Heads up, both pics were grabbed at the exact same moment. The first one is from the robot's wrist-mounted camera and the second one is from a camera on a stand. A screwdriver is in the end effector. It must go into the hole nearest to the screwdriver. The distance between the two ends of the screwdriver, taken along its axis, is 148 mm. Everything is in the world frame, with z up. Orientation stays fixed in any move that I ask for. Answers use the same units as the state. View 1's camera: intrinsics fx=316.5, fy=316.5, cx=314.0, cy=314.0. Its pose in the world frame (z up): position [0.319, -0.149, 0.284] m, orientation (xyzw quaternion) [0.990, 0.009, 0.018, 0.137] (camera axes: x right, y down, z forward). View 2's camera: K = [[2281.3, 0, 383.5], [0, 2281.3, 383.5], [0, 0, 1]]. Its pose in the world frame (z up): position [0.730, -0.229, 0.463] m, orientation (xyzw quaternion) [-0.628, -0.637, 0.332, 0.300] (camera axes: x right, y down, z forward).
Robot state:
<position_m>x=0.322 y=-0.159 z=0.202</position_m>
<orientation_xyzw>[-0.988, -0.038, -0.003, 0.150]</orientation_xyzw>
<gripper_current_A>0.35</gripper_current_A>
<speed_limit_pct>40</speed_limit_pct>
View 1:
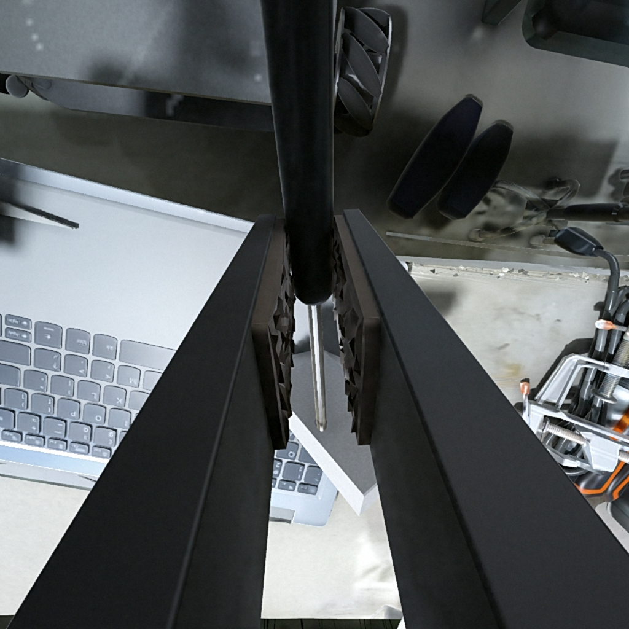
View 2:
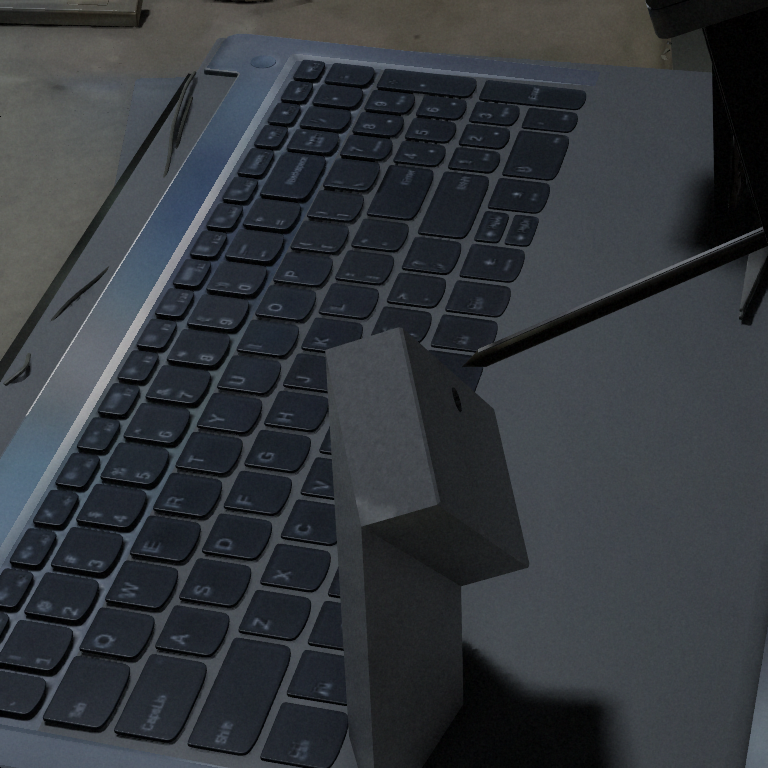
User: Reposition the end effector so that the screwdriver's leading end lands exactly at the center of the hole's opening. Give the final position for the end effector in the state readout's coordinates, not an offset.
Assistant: x=0.322 y=-0.160 z=0.193
